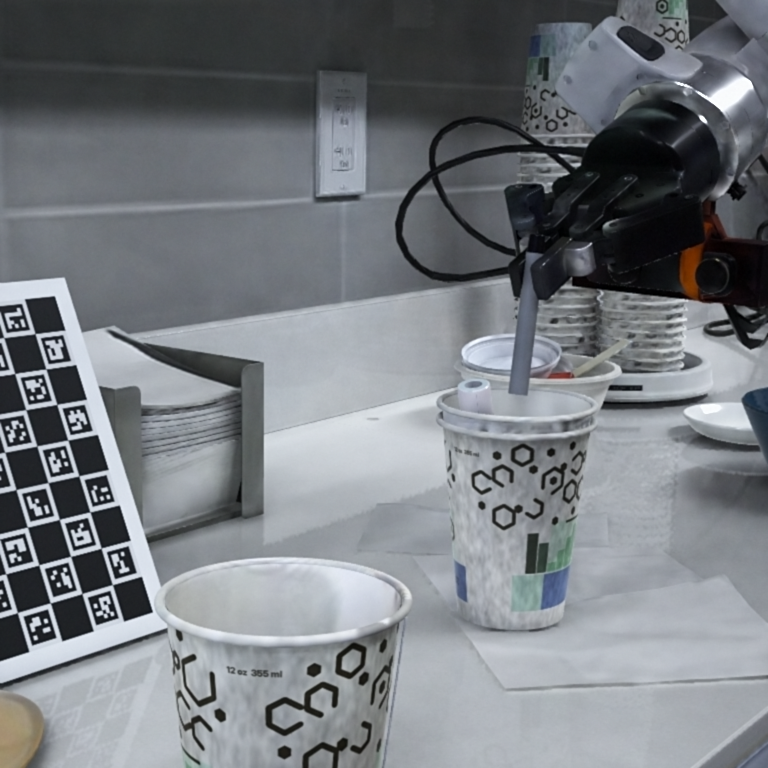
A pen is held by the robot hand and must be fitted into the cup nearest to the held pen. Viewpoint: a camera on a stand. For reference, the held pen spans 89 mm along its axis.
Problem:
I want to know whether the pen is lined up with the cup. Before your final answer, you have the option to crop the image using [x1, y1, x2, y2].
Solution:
[400, 280, 650, 530]
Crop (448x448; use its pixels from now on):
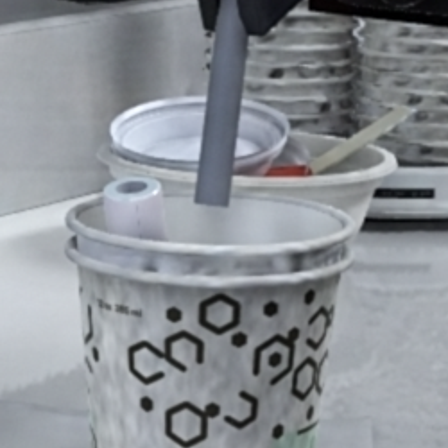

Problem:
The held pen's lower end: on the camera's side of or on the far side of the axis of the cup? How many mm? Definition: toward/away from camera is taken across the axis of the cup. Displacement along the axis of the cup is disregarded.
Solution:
Can't tell exactly from this view: probably between 7 mm to the camera's side and 6 mm to the far side. A closer look or another angle would help.

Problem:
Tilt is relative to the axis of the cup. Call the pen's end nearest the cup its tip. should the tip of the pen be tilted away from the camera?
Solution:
yes

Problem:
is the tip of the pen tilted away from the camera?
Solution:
no
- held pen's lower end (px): [211, 204]
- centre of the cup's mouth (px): [209, 218]
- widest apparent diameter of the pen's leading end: 35 px
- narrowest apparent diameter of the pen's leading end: 2 px
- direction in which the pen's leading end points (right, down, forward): [-0.12, 0.99, 0.06]
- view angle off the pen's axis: 87°
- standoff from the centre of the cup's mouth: 4 mm
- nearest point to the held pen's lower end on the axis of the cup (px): [209, 204]
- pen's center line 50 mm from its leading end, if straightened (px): [217, 44]
